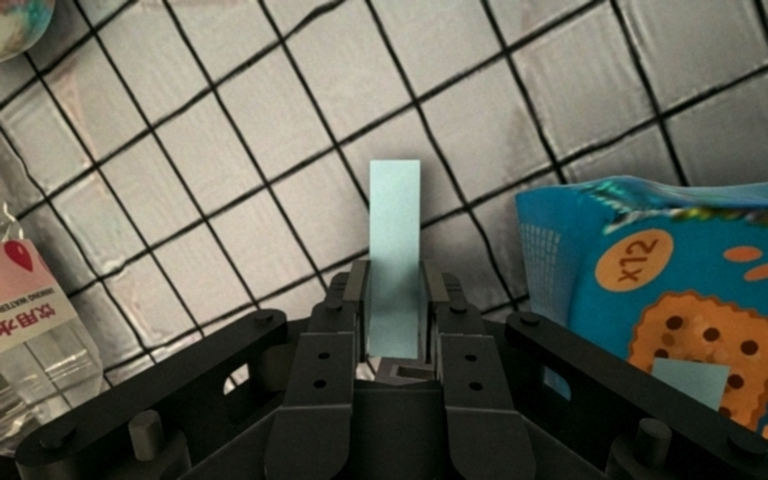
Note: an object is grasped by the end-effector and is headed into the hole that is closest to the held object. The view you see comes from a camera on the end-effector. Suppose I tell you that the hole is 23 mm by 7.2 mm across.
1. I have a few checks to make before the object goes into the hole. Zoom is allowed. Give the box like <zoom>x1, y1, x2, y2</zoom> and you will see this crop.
<zoom>260, 190, 490, 420</zoom>
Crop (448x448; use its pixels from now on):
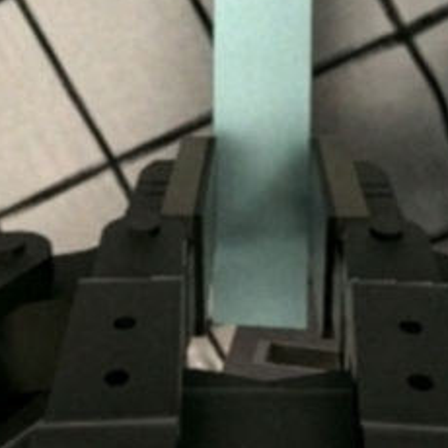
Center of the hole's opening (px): (322, 359)
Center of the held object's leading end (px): (260, 323)
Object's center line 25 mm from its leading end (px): (261, 201)
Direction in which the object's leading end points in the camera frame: [-0.01, 1.00, 0.08]
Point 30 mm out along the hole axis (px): (329, 225)

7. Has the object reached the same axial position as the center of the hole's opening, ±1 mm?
No
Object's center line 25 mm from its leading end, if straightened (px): (263, 209)
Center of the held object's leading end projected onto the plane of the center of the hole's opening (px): (259, 356)

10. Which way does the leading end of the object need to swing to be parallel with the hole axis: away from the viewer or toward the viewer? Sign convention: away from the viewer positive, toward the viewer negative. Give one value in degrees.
12

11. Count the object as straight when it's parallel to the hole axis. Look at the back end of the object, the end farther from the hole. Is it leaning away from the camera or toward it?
Away

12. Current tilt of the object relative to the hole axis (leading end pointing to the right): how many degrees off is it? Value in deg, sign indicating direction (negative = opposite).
2

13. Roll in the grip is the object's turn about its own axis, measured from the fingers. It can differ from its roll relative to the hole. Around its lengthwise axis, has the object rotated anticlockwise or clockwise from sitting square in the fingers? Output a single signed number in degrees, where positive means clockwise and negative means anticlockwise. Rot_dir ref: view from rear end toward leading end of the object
7
